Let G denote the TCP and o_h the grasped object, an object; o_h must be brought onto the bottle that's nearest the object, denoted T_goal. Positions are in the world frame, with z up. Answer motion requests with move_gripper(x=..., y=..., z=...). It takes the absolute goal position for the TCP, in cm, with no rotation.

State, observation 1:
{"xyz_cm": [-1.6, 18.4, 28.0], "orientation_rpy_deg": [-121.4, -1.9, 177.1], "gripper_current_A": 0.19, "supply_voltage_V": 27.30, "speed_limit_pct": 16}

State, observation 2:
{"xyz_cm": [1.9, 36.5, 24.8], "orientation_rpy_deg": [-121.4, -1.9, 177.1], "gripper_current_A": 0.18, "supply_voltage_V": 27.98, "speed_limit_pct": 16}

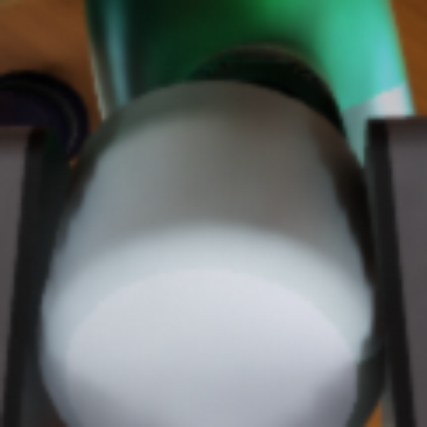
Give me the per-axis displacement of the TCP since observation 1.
[3.5, 18.1, -3.2]
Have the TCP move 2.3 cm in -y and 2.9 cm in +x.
move_gripper(x=4.8, y=34.2, z=24.8)
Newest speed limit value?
16%
